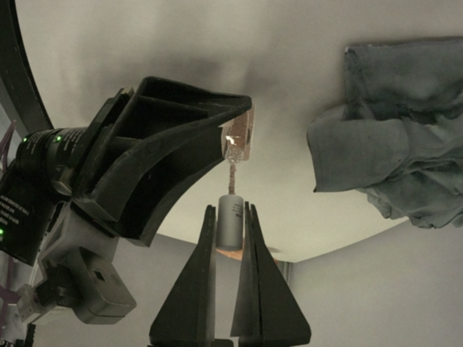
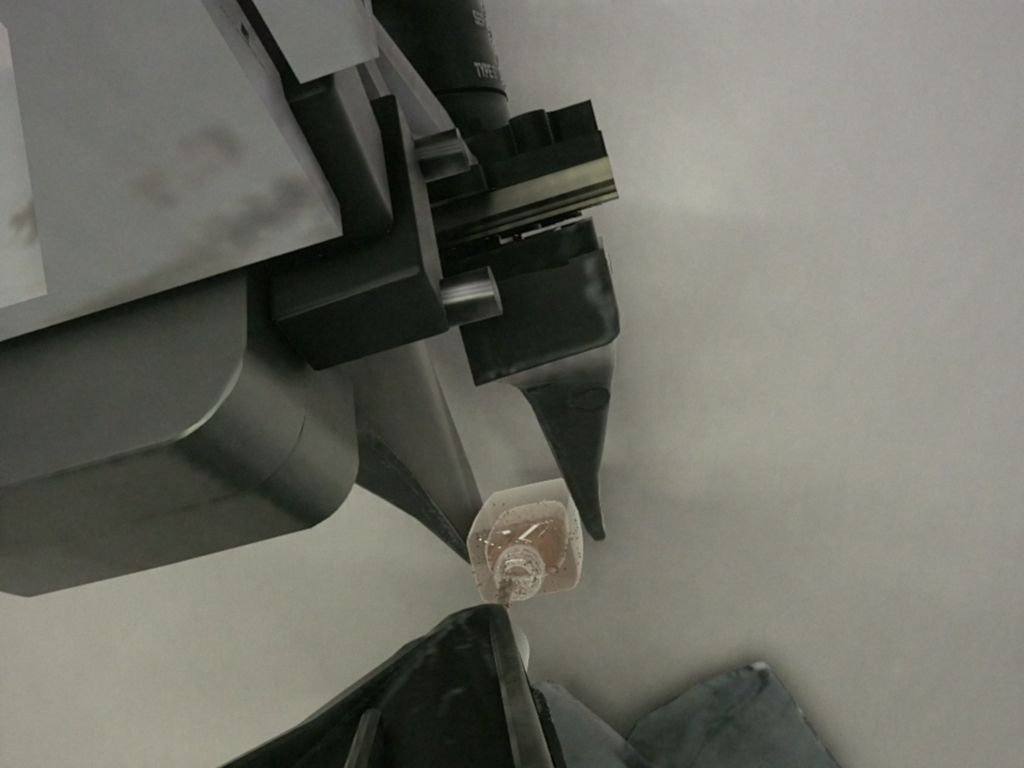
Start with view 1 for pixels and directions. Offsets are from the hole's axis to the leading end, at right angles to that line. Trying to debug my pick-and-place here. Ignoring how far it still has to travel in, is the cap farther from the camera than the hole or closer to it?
Farther
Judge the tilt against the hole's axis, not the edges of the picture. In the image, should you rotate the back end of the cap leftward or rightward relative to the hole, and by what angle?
Leftward, 6°
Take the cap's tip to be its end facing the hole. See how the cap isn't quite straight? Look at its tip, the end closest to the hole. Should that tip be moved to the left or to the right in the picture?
Right
